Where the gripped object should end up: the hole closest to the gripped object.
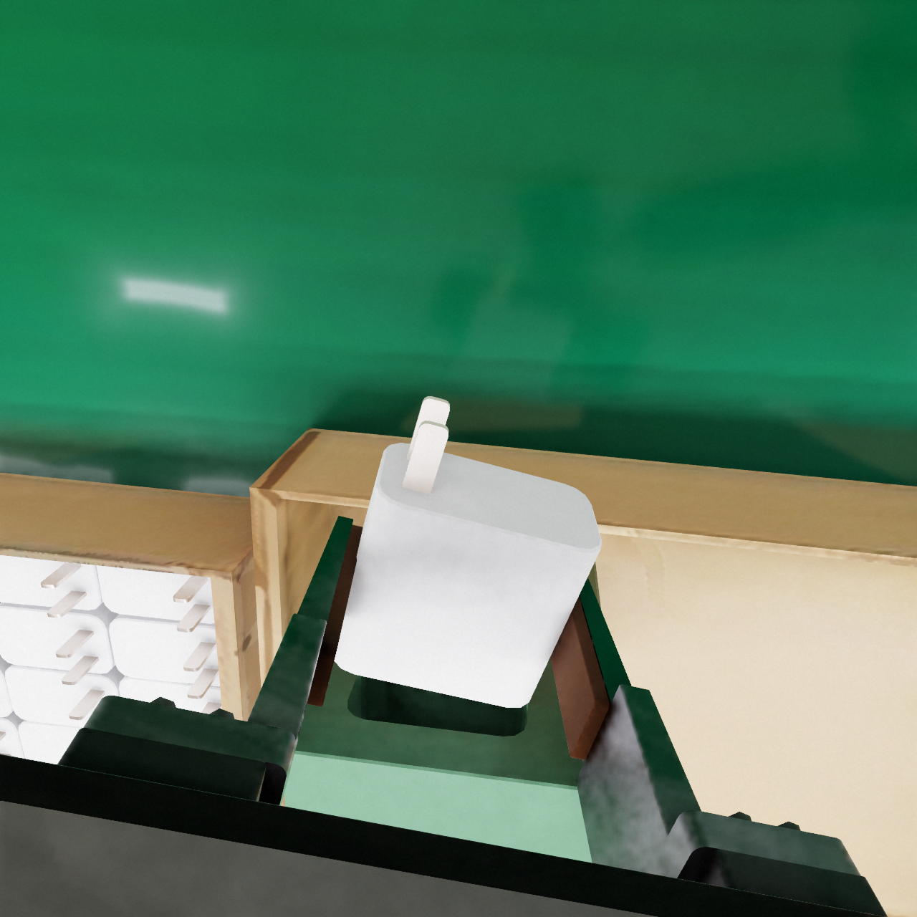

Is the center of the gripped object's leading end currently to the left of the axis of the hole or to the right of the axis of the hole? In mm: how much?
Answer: left, 2.4 mm
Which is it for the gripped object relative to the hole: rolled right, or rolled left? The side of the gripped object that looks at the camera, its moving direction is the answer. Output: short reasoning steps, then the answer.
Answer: Across its leading end, its midline runs from [335, 630] to [527, 673]
Matched to the hole, that would run from [338, 621] to [528, 682]
So it's rolled about 7° right
Answer: right
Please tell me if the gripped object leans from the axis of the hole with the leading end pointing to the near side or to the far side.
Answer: far side
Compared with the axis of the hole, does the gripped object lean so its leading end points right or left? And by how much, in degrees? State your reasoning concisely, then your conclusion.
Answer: Leading end at [433, 652]
50 mm back along its center line: [491, 491]
If it were straight, that would be at [441, 472]
The difference has a component of 50.9 px right
At about 4.39 px/mm, that's 50.9 / 4.39 = 11.6 mm
Its back end leans asin(11.6 / 50) = 13° that way, so its leading end points left
Answer: left, 13 deg
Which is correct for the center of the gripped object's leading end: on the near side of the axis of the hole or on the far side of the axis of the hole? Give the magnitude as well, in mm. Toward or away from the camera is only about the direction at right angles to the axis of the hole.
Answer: near side, 20.2 mm
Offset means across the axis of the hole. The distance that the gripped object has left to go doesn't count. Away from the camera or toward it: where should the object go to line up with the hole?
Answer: Away from it
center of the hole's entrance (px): [440, 693]
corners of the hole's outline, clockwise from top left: [365, 653], [529, 671], [526, 739], [341, 716]
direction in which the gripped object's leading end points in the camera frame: [-0.28, 0.84, 0.46]
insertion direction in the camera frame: [-0.05, 0.93, 0.37]
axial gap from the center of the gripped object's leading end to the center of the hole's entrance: 29.5 mm
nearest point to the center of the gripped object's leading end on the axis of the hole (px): [444, 608]
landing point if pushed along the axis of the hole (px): [429, 742]
